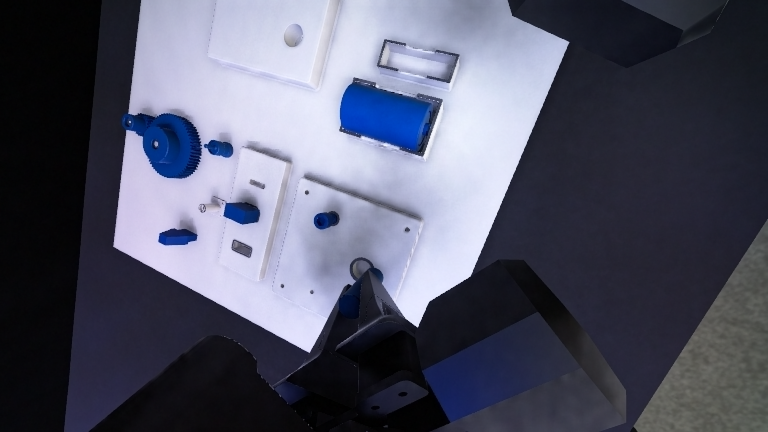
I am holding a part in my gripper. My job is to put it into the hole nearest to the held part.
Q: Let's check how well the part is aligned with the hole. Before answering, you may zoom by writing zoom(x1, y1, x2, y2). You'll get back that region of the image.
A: zoom(330, 240, 430, 340)
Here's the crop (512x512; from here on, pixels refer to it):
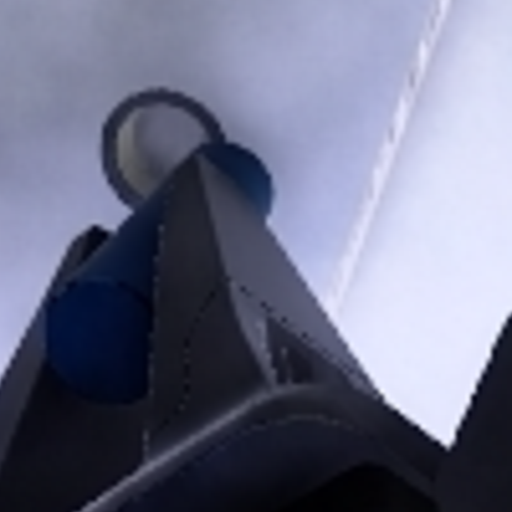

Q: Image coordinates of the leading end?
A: x=225, y=189

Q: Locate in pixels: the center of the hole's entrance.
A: x=164, y=156

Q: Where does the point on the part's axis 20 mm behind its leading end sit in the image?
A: x=183, y=241

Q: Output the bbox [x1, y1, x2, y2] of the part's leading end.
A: [177, 139, 274, 238]

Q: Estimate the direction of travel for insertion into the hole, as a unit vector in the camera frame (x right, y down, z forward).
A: [0.25, -0.10, 0.96]

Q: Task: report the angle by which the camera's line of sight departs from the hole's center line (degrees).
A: 27

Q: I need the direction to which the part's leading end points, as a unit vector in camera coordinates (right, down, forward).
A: [0.25, -0.12, 0.96]

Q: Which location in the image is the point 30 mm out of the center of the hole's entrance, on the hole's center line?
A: x=88, y=227

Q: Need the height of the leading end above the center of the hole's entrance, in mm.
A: 1.6

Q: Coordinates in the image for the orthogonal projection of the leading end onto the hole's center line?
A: x=160, y=159

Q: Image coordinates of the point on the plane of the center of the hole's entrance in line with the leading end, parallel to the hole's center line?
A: x=228, y=185

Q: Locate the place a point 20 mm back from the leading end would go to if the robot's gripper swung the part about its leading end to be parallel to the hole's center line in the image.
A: x=184, y=238

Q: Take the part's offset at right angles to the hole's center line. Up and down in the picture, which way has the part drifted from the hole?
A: Down

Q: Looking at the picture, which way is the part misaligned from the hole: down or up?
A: Down

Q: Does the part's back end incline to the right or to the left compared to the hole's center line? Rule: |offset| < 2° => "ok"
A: ok

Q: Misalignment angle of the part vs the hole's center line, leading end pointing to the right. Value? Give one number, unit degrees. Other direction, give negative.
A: 0

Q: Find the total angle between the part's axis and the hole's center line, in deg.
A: 1
